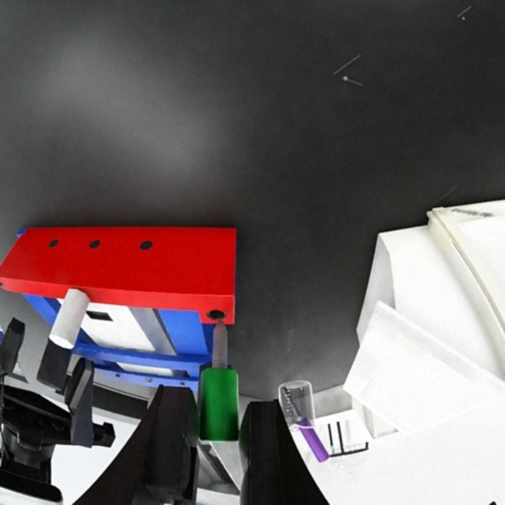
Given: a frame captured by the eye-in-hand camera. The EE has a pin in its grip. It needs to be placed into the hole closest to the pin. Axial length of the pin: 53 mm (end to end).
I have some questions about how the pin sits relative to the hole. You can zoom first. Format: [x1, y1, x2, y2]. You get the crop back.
[160, 300, 260, 400]
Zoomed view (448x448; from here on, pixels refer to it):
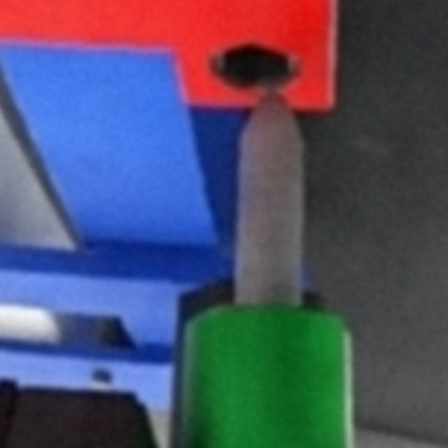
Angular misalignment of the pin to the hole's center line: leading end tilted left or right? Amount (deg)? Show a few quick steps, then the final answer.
Leading end at [272, 96]
30 mm back along its center line: [268, 385]
If it were straight, that would be at [259, 384]
The difference has a component of 8.4 px right
At about 11.34 px/mm, that's 8.4 / 11.34 = 0.7 mm
Its tail end leans asin(0.7 / 30) = 1° that way, so its leading end points left
So: left, 1°
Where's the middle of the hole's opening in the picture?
[254, 70]
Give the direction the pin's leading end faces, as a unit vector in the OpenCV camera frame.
[-0.04, -0.72, 0.69]
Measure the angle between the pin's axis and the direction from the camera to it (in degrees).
62°
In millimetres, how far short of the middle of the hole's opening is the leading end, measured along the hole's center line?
3.1 mm
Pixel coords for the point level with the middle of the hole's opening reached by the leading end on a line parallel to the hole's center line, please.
[274, 70]
